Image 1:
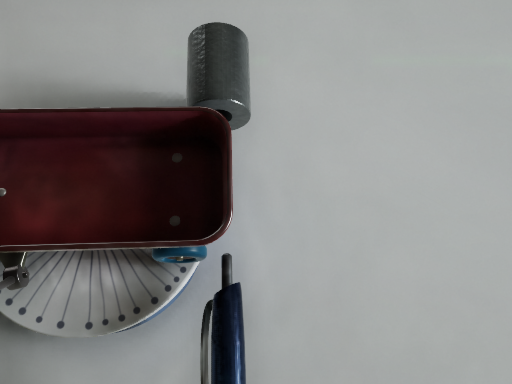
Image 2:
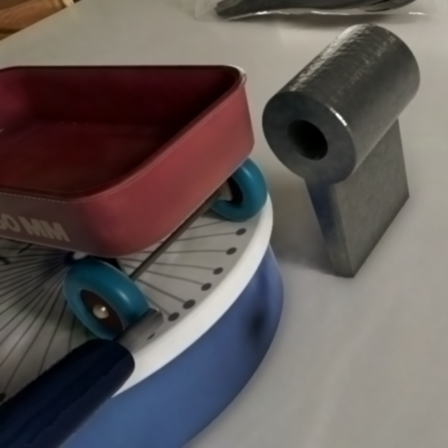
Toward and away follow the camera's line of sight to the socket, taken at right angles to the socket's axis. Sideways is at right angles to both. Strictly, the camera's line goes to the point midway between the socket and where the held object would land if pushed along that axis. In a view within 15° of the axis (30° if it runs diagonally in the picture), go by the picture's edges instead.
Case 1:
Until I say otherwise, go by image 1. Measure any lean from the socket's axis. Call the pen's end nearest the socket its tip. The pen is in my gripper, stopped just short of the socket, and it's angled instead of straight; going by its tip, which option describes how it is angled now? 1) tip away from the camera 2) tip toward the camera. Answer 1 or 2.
1
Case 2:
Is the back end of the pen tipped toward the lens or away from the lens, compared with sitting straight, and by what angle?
Toward the lens, 8.0°
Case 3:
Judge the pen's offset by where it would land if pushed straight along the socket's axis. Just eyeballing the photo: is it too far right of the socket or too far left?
It's too far right.
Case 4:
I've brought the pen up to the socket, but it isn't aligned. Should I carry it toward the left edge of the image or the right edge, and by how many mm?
The left edge, 2.9 mm
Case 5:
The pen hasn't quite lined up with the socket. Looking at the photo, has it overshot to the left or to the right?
It has overshot to the right.
